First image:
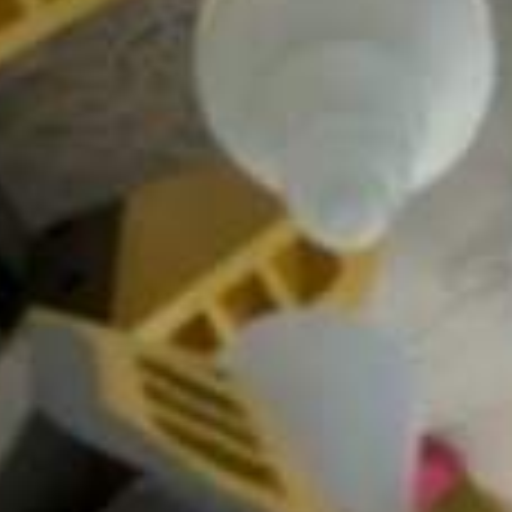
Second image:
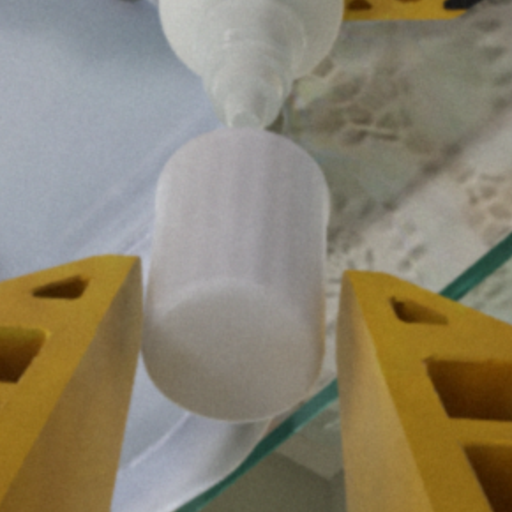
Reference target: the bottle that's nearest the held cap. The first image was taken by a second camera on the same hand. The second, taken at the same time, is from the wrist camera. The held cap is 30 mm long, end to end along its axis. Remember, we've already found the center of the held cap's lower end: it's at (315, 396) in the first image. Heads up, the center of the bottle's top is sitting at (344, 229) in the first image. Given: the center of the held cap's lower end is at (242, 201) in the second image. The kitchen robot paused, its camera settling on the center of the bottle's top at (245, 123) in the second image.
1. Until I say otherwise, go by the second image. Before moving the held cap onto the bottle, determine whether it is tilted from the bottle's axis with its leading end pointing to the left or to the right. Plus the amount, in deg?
0 degrees
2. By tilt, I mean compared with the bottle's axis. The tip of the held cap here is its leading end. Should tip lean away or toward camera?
toward
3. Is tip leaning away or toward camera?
away
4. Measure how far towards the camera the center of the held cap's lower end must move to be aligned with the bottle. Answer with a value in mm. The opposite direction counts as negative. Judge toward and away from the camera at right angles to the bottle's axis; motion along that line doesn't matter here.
-6
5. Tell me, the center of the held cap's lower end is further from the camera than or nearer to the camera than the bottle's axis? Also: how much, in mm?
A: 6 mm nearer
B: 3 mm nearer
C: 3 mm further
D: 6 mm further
A
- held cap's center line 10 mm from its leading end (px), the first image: (311, 452)
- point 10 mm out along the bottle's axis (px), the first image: (344, 269)
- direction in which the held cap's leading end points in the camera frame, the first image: [0.06, -0.52, 0.85]
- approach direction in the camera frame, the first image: [0.02, -0.46, 0.89]
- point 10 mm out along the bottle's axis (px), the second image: (243, 154)
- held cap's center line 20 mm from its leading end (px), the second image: (235, 295)
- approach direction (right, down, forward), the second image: [0.05, -0.46, 0.89]
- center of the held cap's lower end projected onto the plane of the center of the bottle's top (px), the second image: (249, 95)
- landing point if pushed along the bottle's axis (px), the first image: (317, 262)
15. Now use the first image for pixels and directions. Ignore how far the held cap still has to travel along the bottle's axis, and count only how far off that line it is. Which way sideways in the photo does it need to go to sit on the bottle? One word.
right
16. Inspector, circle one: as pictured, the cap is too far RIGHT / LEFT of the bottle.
Left
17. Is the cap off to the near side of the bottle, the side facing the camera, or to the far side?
far
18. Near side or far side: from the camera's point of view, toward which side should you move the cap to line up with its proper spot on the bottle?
Near side
